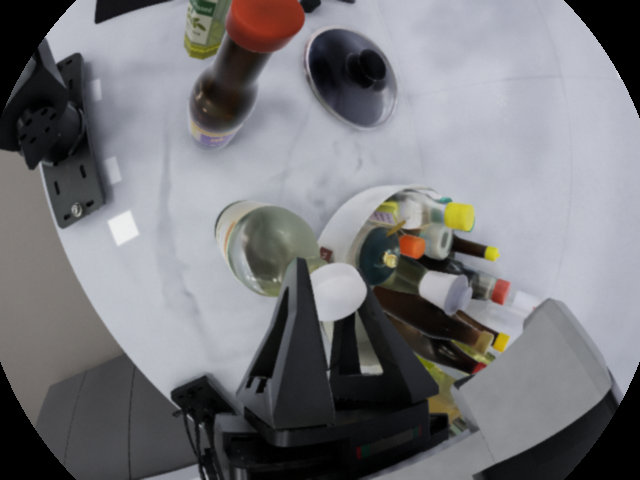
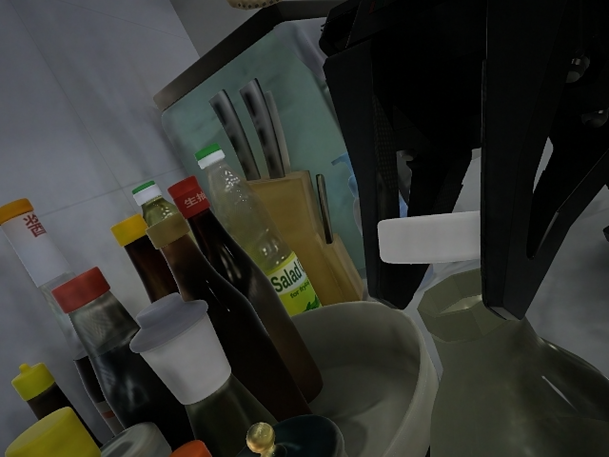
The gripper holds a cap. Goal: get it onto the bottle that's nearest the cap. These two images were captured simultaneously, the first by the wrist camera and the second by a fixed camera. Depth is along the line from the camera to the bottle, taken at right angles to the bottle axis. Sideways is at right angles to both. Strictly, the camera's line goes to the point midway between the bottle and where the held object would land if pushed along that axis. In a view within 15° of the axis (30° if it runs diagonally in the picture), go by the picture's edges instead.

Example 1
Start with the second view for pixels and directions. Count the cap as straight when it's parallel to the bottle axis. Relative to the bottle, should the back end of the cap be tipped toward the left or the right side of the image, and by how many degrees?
Toward the left side, 20 degrees
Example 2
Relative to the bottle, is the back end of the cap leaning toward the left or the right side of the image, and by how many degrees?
Toward the right side, 20 degrees
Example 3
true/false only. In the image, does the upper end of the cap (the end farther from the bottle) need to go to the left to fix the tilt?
true
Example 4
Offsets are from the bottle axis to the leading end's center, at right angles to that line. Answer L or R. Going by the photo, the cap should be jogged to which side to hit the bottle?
R
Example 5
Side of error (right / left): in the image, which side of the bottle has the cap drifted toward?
Left
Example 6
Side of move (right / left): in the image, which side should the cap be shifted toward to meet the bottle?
Right
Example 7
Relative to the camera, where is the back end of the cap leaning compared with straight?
Away from the camera
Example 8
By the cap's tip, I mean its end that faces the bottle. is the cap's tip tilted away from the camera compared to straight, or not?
no
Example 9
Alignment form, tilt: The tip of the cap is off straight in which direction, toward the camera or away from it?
The tip is off straight by 14° toward the camera.
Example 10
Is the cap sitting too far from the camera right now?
No
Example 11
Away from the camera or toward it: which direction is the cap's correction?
Away from the camera.
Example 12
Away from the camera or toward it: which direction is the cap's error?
Toward the camera.
